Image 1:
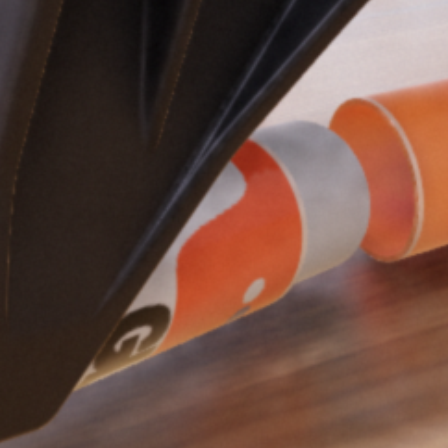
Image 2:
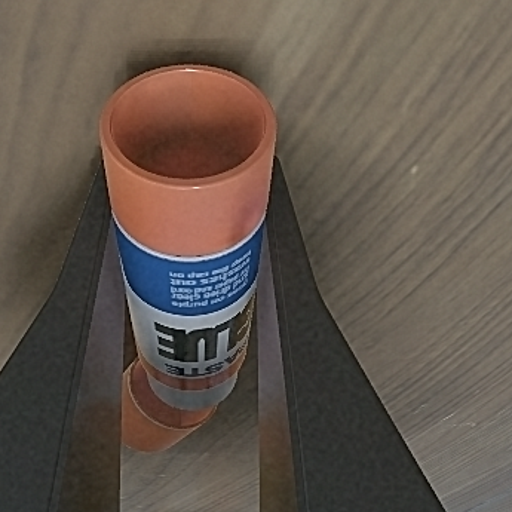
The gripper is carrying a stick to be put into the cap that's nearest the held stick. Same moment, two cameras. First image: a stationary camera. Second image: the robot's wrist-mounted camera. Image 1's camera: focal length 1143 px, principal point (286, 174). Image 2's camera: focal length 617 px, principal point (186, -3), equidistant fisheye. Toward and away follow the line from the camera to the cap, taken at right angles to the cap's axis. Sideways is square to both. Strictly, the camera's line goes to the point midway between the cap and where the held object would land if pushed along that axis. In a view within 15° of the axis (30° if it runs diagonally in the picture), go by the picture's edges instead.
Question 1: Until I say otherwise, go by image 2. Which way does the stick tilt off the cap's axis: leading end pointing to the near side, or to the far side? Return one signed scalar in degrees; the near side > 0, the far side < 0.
-19
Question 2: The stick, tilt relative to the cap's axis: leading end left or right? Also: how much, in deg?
Right, 16°
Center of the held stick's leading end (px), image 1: (306, 195)
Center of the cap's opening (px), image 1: (368, 180)
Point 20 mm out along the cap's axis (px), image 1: (260, 209)
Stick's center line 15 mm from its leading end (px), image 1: (247, 215)
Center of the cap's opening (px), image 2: (175, 385)
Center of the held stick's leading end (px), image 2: (192, 370)
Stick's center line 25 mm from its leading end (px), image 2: (191, 331)
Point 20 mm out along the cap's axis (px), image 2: (205, 356)
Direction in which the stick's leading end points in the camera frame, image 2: [0.01, 0.84, 0.54]
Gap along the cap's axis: 11.7 mm
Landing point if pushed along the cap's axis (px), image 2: (175, 386)
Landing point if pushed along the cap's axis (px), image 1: (368, 179)
